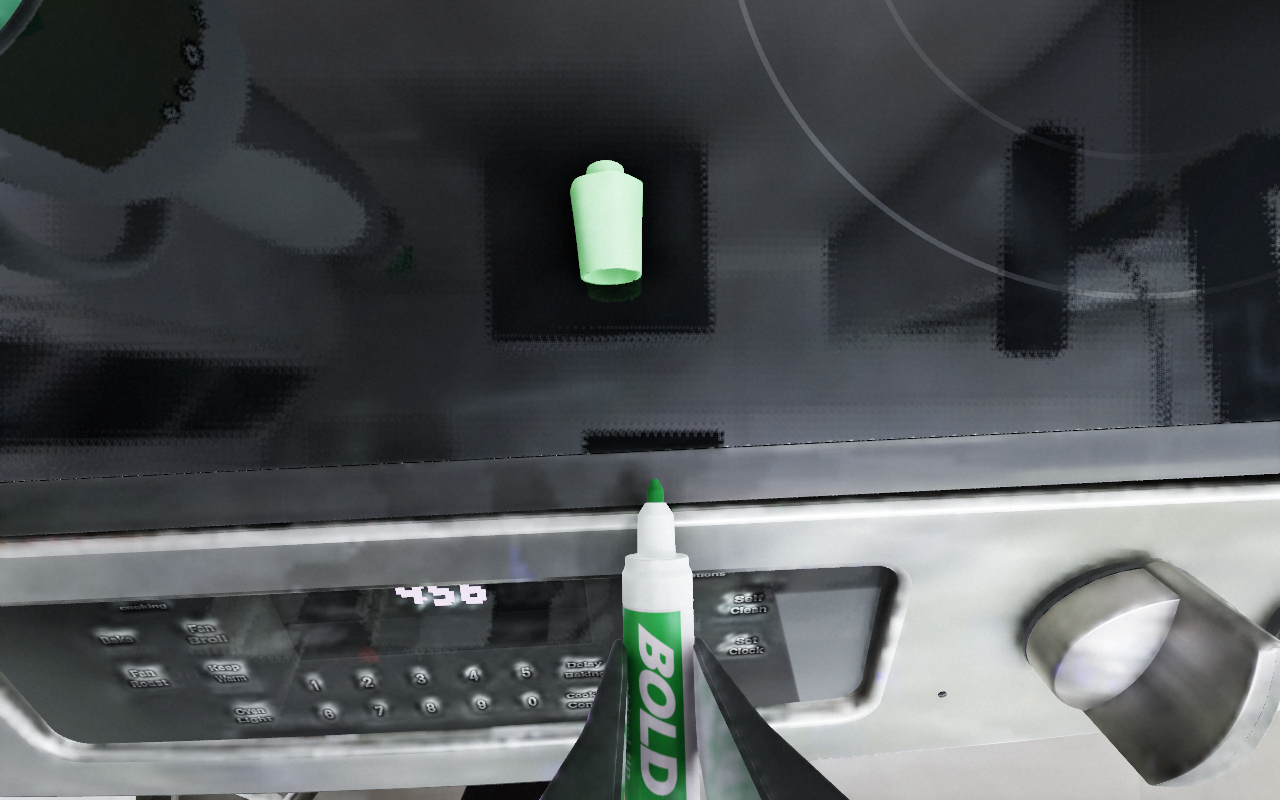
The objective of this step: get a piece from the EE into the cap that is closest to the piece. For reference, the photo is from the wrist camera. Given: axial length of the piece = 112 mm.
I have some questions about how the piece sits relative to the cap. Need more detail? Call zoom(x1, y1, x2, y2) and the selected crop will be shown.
zoom(410, 240, 840, 670)
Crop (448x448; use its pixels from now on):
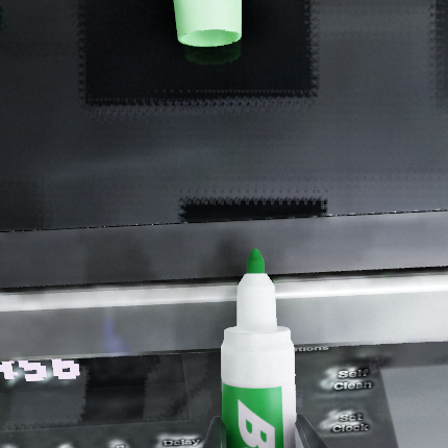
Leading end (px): (255, 248)
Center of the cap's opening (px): (209, 38)
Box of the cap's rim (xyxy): [181, 29, 238, 46]
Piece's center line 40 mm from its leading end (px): (259, 423)
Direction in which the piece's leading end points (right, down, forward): [-0.02, -0.98, 0.20]
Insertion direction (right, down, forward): [-0.06, -1.00, 0.02]
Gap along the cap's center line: 52.7 mm
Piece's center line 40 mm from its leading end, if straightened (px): (264, 410)
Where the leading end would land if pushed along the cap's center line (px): (242, 38)
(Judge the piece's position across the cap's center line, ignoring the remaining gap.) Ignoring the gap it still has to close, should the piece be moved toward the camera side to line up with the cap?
Yes
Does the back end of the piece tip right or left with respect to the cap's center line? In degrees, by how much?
Left, 2°
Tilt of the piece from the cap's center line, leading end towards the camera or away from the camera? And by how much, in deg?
Away, 10°
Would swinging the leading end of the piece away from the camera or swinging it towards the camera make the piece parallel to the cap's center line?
Towards
